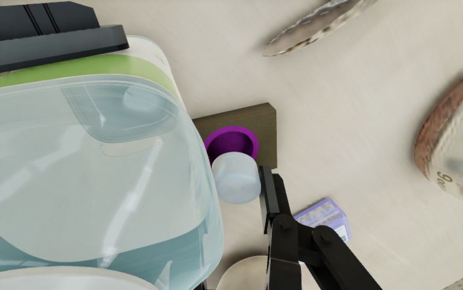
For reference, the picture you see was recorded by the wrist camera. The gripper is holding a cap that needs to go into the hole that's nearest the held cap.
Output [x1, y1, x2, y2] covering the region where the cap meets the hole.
[170, 90, 290, 210]
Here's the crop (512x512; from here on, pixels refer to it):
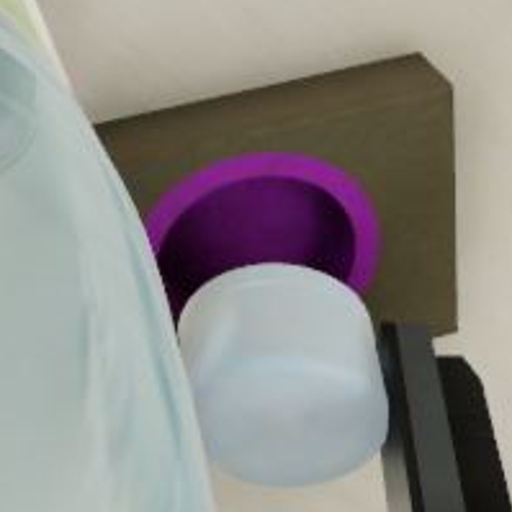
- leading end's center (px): [275, 333]
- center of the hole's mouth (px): [258, 263]
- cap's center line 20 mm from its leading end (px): [274, 431]
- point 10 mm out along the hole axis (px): [271, 297]
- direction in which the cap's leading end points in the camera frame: [0.02, -0.65, 0.76]
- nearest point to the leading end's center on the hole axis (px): [274, 306]
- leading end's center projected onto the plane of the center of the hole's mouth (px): [258, 290]
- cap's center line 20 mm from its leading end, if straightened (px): [306, 417]
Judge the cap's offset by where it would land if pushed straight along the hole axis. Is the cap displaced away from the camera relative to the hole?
Yes
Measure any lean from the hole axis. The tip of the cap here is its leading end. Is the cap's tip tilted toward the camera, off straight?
Yes.
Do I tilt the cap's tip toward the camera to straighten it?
No.
